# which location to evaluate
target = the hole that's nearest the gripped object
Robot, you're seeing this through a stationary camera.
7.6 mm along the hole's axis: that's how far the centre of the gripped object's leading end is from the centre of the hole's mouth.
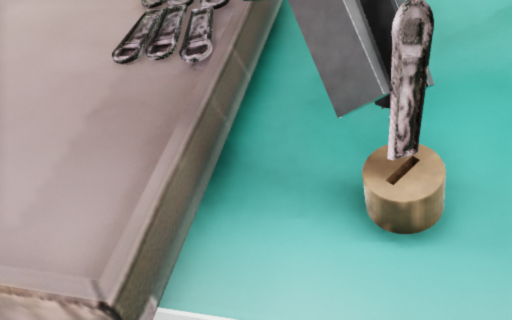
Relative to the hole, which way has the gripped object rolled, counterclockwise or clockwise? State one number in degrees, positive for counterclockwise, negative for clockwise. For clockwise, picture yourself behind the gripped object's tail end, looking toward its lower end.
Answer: -1
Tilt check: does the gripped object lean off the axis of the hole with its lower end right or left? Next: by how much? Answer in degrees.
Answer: left, 6°
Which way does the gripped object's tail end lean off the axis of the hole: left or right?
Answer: right
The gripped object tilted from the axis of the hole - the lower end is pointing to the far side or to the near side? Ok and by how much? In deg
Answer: near side, 31°
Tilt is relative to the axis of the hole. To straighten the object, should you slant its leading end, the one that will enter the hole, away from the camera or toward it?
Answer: away
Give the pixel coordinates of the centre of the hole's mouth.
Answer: [403, 170]
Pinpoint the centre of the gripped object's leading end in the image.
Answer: [402, 155]
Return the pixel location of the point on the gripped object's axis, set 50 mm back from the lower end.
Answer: [414, 17]
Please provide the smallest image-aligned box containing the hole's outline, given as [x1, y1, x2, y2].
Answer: [385, 155, 420, 185]
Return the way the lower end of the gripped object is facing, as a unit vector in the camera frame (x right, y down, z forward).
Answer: [0.01, 0.95, 0.31]
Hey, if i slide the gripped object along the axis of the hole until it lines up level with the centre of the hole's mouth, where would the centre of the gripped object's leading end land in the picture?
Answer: [403, 169]
